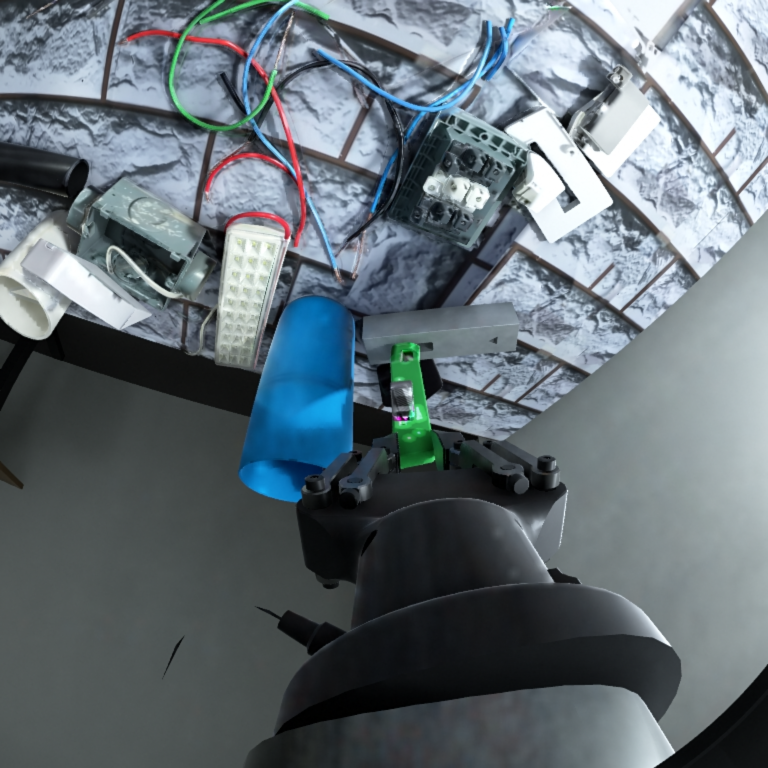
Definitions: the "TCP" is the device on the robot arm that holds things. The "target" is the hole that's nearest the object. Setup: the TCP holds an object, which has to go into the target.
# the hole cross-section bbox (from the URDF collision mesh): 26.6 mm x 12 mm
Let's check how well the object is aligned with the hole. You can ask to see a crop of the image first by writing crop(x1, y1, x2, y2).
crop(340, 300, 490, 450)
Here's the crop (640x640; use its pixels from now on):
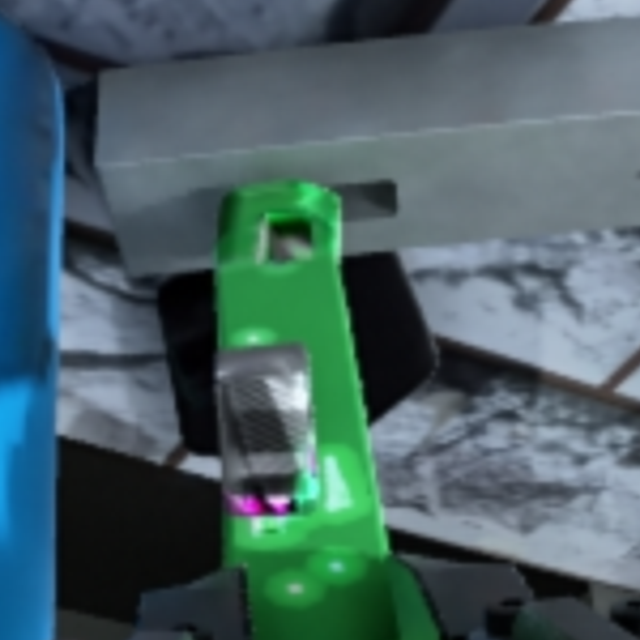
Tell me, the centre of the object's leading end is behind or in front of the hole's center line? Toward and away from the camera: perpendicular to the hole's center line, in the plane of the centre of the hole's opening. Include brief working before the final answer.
Leading end at (276, 200), hole at (336, 204)
Gap along the axis ≈ 2.6 mm
Pushed straight in, it lands at (275, 191)
Its miss has a component of 16.3 px toward the viewer
Scale that way ≈ 3.16 px/mm
Offset = 16.3 / 3.16 = 5.2 mm
Answer: In front
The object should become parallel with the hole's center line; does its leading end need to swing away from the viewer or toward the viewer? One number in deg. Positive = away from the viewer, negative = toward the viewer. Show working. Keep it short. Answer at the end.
If it were straight, the object would be seen about 47° from end-on
It's seen about 26° from end-on
Its back end leans 47 - 26 = 21° toward the viewer, so its leading end points away from the viewer
Answer: -21
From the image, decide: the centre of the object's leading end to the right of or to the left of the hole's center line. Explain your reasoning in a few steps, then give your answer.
Leading end at (276, 200), hole at (336, 204)
Gap along the axis ≈ 2.6 mm
Pushed straight in, it lands at (275, 191)
Its miss has a component of 59.7 px to the left
Scale that way ≈ 4.64 px/mm
Offset = 59.7 / 4.64 = 12.9 mm
Answer: Left
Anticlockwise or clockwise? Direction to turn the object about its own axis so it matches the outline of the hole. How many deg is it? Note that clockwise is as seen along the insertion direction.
4 deg anticlockwise
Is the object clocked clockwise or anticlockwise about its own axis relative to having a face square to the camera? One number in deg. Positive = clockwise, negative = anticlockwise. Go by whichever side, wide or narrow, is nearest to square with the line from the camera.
-1
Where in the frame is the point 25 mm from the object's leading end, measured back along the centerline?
(279, 255)
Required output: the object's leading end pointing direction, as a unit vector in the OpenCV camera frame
[0.02, -0.53, 0.85]
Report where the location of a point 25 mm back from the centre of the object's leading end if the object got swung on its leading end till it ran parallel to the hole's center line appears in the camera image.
(280, 290)
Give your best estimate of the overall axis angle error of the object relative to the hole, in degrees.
21
